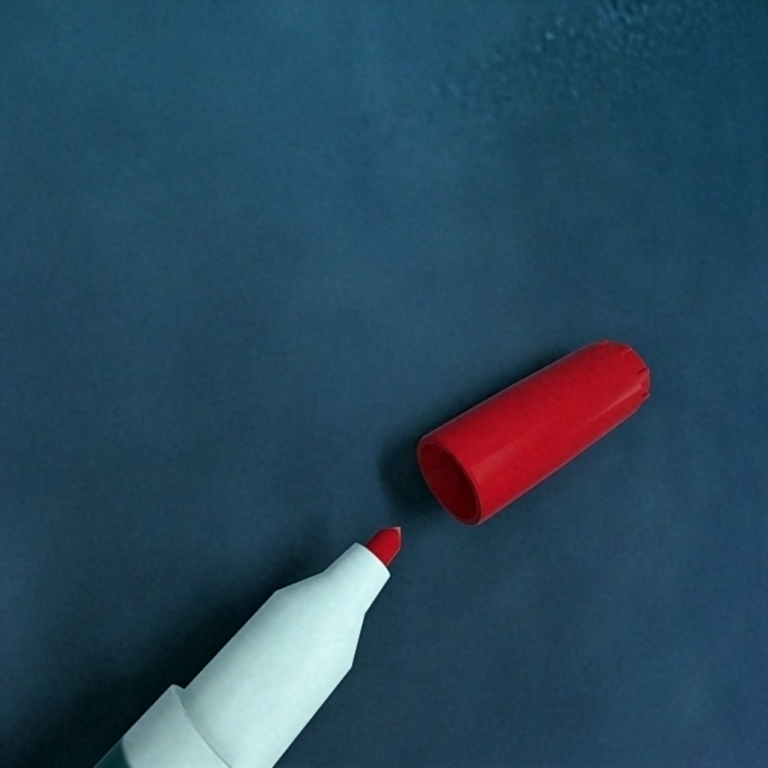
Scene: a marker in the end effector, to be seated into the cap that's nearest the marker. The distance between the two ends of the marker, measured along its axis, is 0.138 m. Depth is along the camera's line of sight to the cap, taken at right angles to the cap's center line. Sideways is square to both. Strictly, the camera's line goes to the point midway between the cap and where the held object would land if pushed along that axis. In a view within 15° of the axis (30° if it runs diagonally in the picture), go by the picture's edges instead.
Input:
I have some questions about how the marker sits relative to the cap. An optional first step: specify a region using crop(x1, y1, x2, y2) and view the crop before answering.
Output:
crop(190, 298, 660, 768)
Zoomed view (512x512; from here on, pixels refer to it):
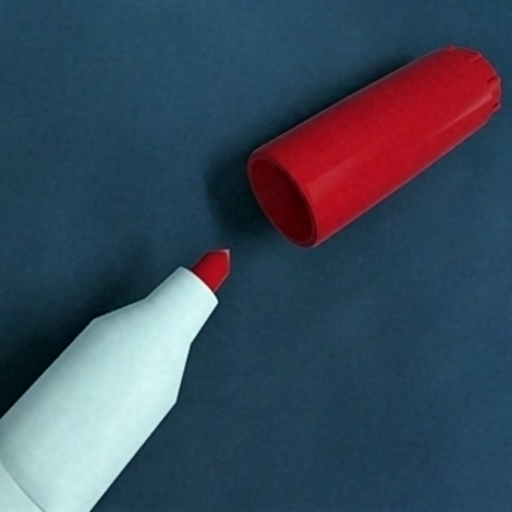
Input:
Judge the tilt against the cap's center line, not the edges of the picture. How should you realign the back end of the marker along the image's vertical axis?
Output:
Tilt it up
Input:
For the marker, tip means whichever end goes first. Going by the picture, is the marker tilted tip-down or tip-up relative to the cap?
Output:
tip-up
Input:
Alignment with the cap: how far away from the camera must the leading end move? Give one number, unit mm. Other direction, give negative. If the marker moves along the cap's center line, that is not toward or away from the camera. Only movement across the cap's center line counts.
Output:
4.2
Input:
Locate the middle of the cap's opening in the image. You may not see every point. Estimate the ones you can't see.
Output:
(280, 200)
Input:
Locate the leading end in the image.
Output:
(229, 249)
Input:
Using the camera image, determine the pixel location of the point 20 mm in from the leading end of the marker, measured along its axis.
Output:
(125, 370)
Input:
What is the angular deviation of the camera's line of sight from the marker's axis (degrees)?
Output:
74
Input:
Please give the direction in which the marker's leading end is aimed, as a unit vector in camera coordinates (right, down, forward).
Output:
[0.65, -0.62, 0.44]
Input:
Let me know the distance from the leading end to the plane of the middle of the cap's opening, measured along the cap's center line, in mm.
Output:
12.3
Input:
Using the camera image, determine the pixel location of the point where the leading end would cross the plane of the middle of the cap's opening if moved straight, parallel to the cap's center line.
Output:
(297, 204)
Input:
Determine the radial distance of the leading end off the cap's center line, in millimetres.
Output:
4.6
